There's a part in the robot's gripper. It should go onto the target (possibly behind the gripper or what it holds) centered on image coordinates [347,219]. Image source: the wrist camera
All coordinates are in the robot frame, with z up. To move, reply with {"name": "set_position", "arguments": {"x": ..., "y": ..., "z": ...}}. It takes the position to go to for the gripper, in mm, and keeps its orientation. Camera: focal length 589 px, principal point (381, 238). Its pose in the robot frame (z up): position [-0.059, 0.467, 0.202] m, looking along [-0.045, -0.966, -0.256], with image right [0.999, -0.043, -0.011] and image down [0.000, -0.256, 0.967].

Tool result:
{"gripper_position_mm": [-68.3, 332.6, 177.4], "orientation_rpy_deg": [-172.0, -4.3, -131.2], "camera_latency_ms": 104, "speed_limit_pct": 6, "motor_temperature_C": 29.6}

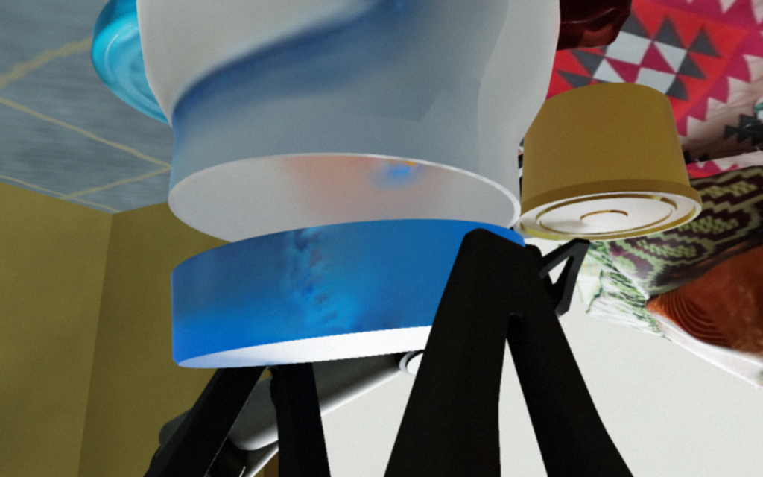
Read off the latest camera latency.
104 ms
